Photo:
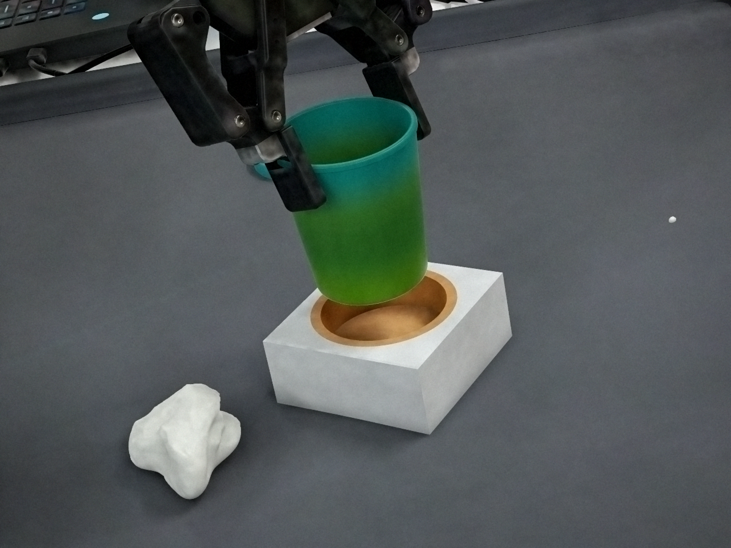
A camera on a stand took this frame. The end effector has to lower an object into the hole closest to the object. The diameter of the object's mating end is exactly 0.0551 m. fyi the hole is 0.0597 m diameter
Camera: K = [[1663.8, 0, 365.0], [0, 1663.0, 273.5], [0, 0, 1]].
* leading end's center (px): (372, 276)
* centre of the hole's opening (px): (383, 305)
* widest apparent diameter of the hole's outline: 127 px
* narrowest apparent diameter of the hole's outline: 65 px
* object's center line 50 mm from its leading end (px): (353, 182)
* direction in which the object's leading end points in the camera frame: [0.18, 0.84, 0.51]
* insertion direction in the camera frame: [0.17, 0.85, 0.49]
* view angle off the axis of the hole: 59°
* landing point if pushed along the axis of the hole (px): (378, 305)
